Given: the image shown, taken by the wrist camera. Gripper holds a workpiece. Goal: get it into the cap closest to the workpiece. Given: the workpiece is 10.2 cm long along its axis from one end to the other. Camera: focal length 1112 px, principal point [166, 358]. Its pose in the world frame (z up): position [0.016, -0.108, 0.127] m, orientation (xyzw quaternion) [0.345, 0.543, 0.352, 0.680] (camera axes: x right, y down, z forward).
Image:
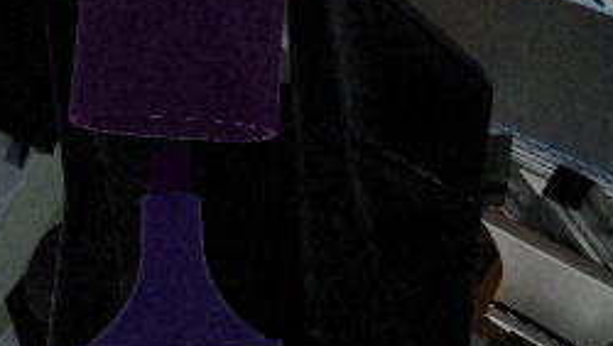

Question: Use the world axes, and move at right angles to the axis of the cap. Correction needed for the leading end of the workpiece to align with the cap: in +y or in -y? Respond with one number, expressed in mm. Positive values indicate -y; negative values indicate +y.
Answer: -0.4
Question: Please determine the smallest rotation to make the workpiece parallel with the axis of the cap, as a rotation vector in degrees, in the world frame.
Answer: [7, 0, 1]
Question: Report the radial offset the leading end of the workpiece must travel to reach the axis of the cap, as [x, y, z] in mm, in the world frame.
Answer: [-1.9, 0.4, -0.4]
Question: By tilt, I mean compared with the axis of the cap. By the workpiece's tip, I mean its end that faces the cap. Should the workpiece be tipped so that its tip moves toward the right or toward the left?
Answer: Its tip should move toward the right.
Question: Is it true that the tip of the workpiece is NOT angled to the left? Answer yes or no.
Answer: no
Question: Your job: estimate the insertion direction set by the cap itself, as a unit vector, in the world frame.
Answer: [0.08, -0.44, -0.90]
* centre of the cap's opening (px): [172, 128]
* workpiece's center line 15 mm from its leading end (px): [173, 261]
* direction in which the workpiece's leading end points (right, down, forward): [-0.04, -1.00, -0.02]
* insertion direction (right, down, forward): [0.08, -1.00, -0.04]
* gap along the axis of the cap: 2.1 mm
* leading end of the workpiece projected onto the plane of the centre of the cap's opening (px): [170, 130]
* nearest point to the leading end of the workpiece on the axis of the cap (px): [170, 144]
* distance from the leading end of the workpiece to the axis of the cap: 1.9 mm
